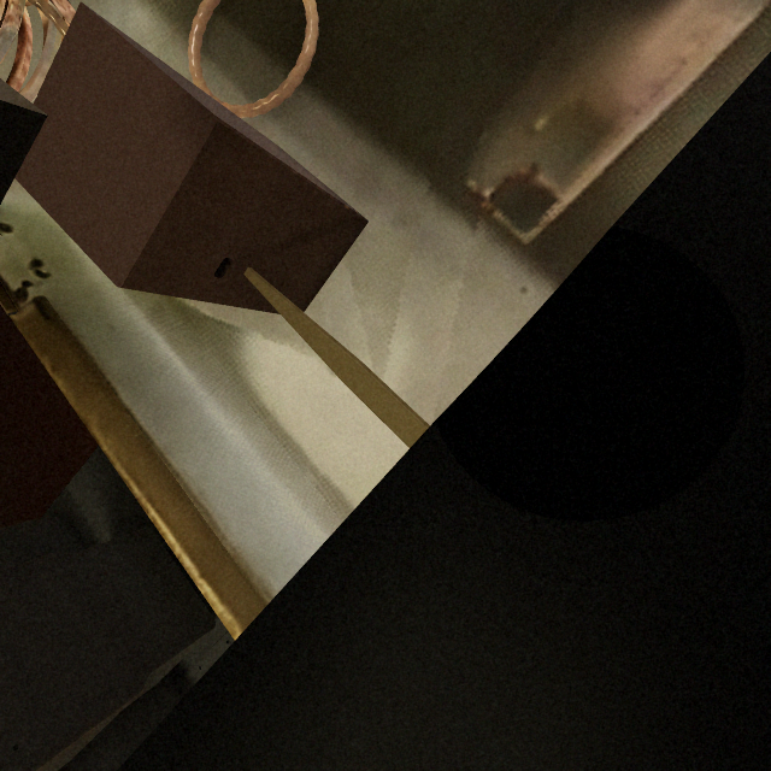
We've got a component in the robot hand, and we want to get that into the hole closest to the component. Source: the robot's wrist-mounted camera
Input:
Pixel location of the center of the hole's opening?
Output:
x=223, y=267
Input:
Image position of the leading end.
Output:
x=247, y=271
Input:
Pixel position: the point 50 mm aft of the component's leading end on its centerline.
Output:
x=375, y=394
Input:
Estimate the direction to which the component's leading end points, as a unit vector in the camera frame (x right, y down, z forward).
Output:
[-0.71, -0.67, 0.23]
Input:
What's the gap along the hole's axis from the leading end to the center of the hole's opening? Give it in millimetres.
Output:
4 mm
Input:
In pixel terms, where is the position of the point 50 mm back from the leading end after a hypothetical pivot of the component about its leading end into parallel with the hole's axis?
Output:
x=376, y=392
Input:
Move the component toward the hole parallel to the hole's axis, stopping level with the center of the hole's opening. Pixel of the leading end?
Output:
x=238, y=262
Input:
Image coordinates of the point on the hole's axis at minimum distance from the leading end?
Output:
x=232, y=276
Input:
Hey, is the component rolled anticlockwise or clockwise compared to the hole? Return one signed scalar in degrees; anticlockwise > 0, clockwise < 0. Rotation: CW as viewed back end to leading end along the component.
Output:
1.5
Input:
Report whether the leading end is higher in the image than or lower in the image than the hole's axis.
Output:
higher
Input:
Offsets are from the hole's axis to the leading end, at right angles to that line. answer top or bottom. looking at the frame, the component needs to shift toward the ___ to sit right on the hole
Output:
bottom
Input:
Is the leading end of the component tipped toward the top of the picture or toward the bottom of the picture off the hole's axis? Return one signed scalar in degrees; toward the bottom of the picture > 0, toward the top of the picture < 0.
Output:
-0.5
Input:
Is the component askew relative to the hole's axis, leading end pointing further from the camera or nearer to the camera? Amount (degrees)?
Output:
nearer, 0.9°
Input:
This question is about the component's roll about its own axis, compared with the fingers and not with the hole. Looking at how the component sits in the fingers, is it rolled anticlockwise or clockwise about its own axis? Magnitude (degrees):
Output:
anticlockwise, 3.1°
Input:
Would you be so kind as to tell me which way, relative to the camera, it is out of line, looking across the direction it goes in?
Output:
Away from the camera
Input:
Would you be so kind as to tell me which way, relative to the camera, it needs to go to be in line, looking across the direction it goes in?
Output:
Toward the camera
